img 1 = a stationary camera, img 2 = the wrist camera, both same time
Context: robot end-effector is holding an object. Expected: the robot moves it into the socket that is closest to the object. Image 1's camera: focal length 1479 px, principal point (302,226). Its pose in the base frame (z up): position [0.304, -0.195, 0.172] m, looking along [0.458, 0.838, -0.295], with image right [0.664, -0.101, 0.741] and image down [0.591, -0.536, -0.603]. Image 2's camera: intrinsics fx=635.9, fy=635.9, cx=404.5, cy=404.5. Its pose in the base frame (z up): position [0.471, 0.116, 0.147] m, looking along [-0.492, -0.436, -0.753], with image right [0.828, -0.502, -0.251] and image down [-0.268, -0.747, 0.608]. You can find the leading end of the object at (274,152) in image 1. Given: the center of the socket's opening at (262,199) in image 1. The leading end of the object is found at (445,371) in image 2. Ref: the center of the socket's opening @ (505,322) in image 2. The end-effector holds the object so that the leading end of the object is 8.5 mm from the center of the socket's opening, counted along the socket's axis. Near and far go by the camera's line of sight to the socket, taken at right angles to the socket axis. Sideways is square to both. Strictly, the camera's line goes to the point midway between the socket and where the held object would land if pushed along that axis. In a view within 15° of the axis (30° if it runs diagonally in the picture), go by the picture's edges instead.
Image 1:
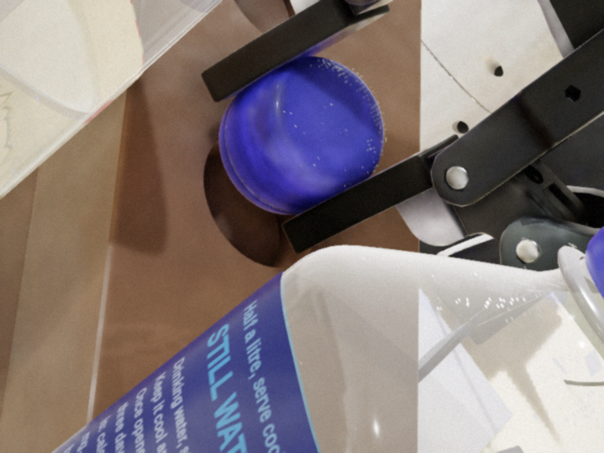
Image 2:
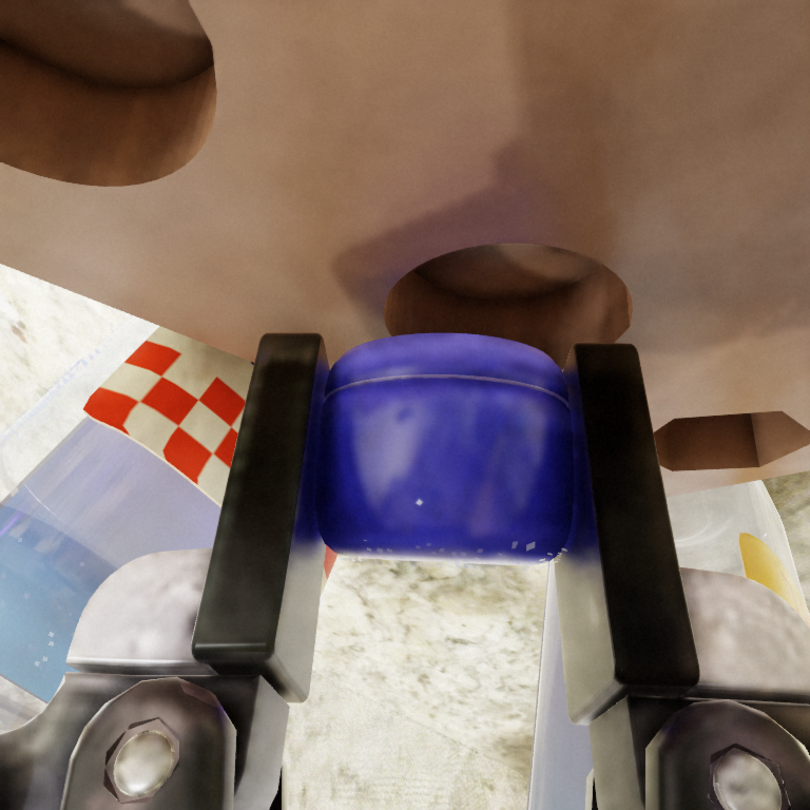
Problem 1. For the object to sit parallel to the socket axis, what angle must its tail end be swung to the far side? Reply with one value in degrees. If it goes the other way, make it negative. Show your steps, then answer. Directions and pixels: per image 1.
If it were straight, the object would be seen about 47° from end-on
It's seen about 36° from end-on
Its tail end leans 47 - 36 = 11° to the near side, so its leading end points to the far side
So: 11

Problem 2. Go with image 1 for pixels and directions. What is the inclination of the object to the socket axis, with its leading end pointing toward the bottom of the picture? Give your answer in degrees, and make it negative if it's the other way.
-1

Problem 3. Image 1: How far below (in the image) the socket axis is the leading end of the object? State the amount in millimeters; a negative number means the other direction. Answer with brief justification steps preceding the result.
Leading end at (274,152), socket at (262,199)
Gap along the axis ≈ 8.5 mm
Pushed straight in, it lands at (250,166)
Its miss has a component of 34.2 px toward the top of the picture
Scale that way ≈ 4.56 px/mm
Offset = 34.2 / 4.56 = 7.5 mm
So: -7.5
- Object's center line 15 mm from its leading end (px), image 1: (311,130)
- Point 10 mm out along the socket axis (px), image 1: (291,182)
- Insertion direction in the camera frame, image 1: [-0.64, 0.34, 0.69]
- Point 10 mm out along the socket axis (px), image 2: (504,389)
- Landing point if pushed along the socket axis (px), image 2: (448,313)

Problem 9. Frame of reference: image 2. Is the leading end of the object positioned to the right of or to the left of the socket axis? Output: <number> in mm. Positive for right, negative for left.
-7.5

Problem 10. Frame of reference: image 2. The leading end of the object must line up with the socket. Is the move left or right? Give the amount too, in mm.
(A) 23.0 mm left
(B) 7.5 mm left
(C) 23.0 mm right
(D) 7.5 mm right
D
